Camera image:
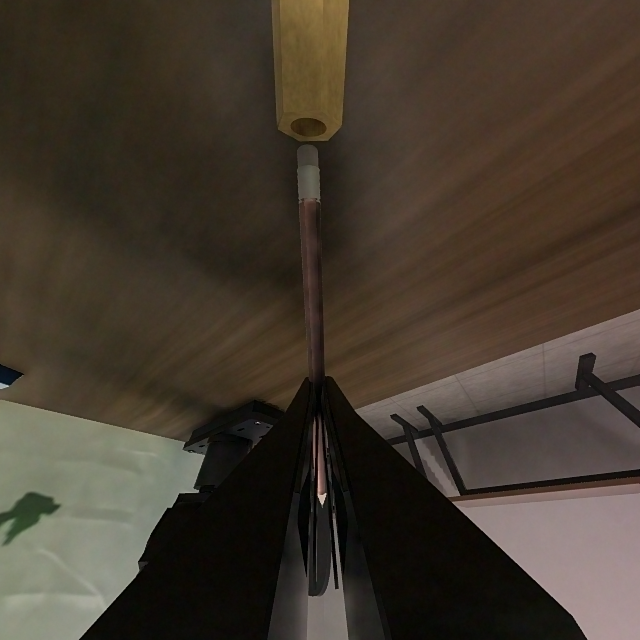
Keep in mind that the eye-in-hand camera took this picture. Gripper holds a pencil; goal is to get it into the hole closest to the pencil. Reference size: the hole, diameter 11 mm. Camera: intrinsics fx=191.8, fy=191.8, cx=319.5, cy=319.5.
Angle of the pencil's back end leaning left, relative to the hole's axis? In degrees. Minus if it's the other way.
-3
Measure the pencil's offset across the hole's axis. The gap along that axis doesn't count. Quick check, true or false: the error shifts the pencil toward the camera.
False
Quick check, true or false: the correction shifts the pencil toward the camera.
True
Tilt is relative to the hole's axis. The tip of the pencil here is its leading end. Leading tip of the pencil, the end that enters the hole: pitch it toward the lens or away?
Toward the lens
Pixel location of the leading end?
[307, 148]
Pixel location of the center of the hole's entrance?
[308, 128]
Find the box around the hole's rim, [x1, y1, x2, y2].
[290, 117, 326, 136]
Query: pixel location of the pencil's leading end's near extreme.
[307, 142]
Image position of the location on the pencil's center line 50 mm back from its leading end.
[313, 298]
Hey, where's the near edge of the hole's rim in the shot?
[308, 117]
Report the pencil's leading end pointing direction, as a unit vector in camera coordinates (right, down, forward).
[-0.03, -0.95, -0.31]
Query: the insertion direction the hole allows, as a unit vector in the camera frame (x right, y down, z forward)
[0.03, -0.92, -0.40]
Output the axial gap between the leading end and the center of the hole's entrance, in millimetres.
4 mm
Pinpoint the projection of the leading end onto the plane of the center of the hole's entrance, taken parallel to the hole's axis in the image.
[307, 132]
